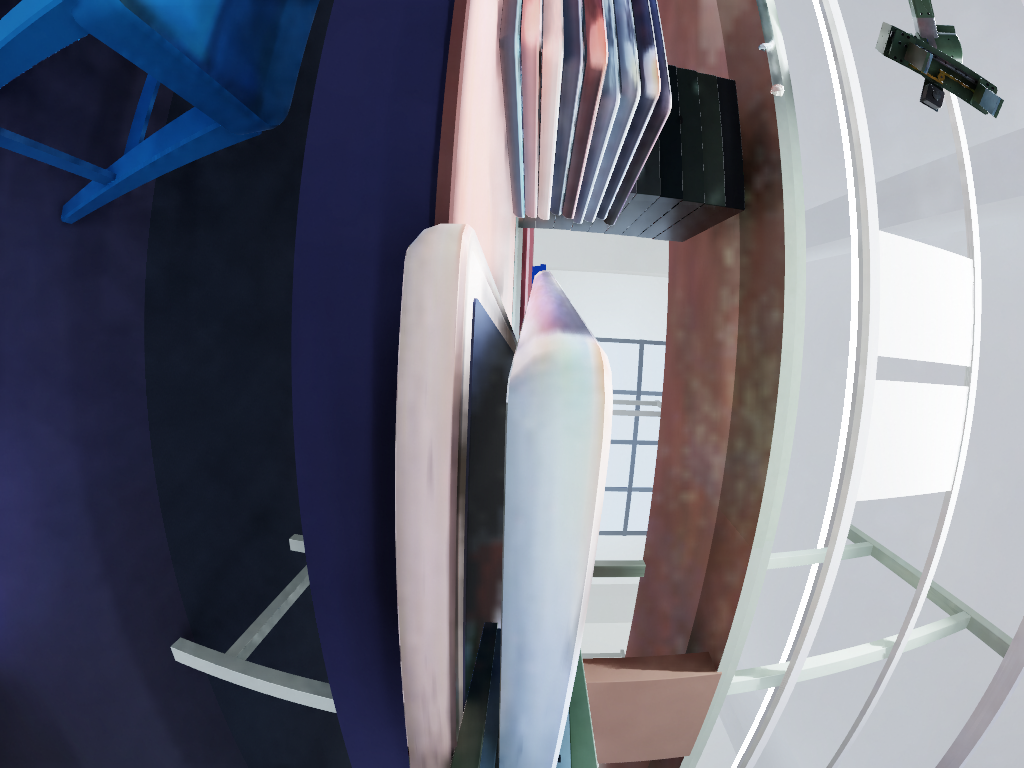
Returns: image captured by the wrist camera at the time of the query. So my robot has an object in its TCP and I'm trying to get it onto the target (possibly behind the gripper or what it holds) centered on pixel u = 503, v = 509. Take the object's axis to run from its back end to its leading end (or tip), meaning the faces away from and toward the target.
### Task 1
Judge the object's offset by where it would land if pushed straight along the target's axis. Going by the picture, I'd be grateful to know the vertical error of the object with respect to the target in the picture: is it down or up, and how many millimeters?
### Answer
Up, 14.1 mm
